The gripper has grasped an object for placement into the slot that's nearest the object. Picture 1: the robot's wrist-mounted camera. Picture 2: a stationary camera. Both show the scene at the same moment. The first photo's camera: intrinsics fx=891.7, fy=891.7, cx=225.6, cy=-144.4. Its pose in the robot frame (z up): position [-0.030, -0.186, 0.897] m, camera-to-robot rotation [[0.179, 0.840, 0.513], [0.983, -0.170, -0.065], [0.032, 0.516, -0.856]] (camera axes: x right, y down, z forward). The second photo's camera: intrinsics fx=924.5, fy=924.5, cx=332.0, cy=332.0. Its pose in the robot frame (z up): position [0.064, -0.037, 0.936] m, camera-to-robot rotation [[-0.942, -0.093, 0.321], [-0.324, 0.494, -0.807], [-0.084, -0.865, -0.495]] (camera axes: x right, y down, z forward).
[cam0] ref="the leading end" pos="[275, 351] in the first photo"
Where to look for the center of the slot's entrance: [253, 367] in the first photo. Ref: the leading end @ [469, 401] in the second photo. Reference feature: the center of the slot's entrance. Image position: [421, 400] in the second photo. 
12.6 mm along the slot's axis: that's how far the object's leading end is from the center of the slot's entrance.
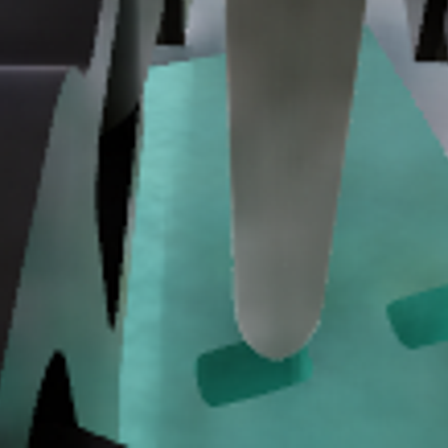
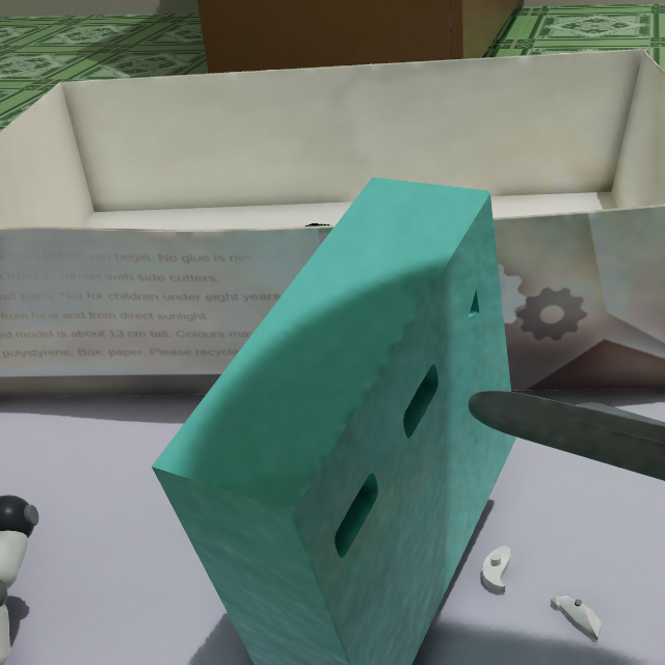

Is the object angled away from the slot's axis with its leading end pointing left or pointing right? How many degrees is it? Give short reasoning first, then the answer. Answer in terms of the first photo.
Leading end at [275, 351]
50 mm back along its center line: [287, 95]
If it were straight, that would be at [289, 107]
The difference has a component of 2.3 px left
At about 8.51 px/mm, that's 2.3 / 8.51 = 0.3 mm
Its back end leans asin(0.3 / 50) = 0° that way
So: 0°
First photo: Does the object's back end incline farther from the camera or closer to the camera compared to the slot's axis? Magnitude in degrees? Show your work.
Leading end at [275, 351]
50 mm back along its center line: [287, 95]
If it were straight, that would be at [289, 107]
The difference has a component of 12.0 px farther from the camera
At about 6.35 px/mm, that's 12.0 / 6.35 = 1.9 mm
Its back end leans asin(1.9 / 50) = 2° that way, so its leading end points closer to the camera
So: 2° farther
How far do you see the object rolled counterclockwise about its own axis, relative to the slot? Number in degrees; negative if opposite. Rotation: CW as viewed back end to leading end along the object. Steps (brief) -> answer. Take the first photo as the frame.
Across its leading end, its midline runs from [256, 351] to [295, 351]
Matched to the slot, that would run from [256, 356] to [294, 346]
So it's rolled about 15° clockwise
So: -15
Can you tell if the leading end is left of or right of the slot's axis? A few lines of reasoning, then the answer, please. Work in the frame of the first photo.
Leading end at [275, 351], slot at [253, 367]
Gap along the axis ≈ 12.6 mm
Pushed straight in, it lands at [273, 398]
Its miss has a component of 20.6 px right
Scale that way ≈ 6.45 px/mm
Offset = 20.6 / 6.45 = 3.2 mm
So: Right
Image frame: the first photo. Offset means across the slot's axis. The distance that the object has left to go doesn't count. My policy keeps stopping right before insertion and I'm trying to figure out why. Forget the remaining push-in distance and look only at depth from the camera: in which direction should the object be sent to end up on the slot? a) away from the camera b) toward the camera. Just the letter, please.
a
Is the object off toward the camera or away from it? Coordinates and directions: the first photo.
toward
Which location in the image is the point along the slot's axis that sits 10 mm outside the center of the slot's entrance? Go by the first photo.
[255, 330]
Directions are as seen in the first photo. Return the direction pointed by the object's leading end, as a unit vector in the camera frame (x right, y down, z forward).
[0.00, 0.88, 0.48]
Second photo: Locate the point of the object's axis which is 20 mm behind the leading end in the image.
[560, 425]
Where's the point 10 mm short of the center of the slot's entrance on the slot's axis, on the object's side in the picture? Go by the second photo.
[462, 410]
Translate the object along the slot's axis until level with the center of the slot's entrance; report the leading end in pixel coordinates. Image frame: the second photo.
[415, 388]
